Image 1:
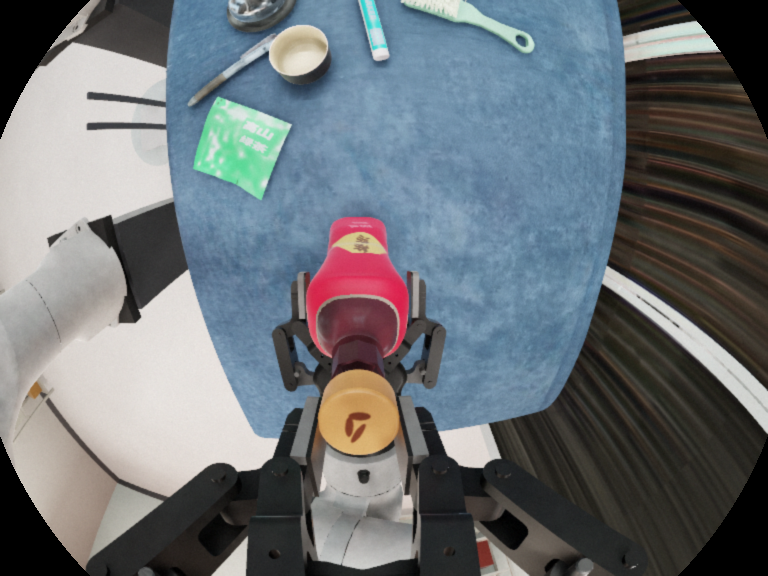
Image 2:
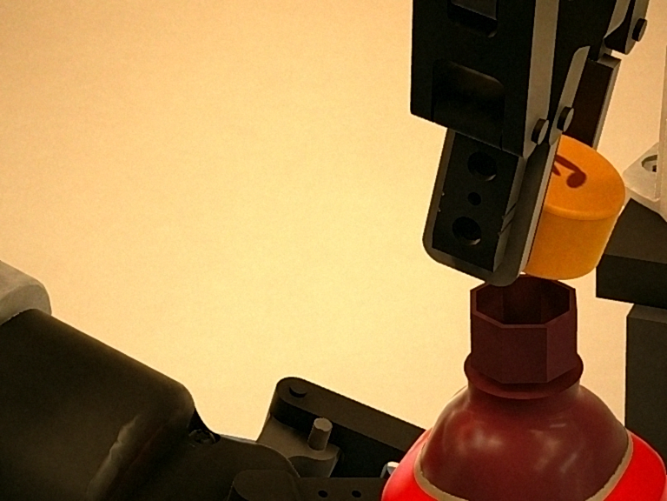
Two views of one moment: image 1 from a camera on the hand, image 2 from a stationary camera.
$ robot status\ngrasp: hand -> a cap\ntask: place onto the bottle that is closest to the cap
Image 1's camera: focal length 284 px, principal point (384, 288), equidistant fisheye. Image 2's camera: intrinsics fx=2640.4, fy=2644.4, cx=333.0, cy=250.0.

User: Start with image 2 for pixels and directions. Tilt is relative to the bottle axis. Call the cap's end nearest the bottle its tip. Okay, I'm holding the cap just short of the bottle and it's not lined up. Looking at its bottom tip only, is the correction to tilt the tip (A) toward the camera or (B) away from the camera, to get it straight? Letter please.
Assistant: A
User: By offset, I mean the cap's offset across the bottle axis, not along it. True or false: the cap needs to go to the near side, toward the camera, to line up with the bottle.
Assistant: False
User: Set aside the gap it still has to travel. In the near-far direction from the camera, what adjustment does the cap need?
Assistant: Move it farther from the camera.
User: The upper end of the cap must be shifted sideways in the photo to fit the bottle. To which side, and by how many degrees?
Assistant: Left, 20°
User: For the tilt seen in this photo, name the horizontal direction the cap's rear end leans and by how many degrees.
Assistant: Right, 20°
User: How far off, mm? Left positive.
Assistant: -2.2 mm
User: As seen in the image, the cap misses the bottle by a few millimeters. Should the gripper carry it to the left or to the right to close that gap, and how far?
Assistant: To the left, 2.2 mm
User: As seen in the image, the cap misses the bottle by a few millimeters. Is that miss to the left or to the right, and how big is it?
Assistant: To the right, 2.2 mm
